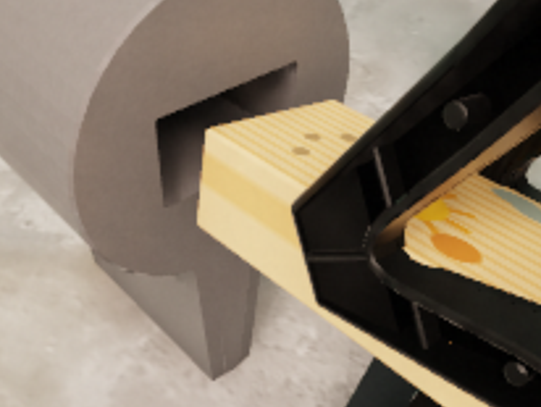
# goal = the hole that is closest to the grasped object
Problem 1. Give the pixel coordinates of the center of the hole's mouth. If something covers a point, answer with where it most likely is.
(232, 133)

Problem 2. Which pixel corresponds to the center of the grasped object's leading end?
(267, 158)

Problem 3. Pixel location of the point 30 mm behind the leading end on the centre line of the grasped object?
(412, 246)

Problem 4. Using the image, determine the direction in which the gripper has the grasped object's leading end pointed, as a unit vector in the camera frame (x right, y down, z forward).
[-0.73, -0.47, 0.50]

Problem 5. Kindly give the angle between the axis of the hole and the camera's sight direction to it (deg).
51.2 degrees

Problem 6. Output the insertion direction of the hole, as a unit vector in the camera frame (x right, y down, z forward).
[-0.71, -0.53, 0.46]

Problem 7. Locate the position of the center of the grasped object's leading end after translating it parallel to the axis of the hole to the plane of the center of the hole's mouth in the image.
(232, 133)

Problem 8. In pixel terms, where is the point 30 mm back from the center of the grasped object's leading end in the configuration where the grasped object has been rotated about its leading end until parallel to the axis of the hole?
(407, 259)

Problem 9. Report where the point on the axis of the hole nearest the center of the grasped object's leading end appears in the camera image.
(267, 158)

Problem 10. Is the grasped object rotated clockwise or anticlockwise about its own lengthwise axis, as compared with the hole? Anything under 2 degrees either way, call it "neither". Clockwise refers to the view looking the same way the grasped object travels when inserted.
Clockwise

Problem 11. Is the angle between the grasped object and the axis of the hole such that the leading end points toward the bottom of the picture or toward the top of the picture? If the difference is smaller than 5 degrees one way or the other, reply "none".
none

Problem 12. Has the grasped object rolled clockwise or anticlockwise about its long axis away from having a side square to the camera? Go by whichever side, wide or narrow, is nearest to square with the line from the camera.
Anticlockwise

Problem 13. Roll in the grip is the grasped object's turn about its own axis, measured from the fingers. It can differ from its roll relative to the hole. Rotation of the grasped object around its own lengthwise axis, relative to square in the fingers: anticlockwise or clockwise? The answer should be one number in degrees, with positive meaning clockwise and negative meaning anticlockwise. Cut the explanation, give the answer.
-0.5

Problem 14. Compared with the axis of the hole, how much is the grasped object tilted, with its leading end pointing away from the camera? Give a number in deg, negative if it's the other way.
2.4

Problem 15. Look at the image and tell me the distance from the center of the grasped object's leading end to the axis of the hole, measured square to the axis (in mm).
0.1 mm

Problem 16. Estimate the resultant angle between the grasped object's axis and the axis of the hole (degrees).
4.3 degrees
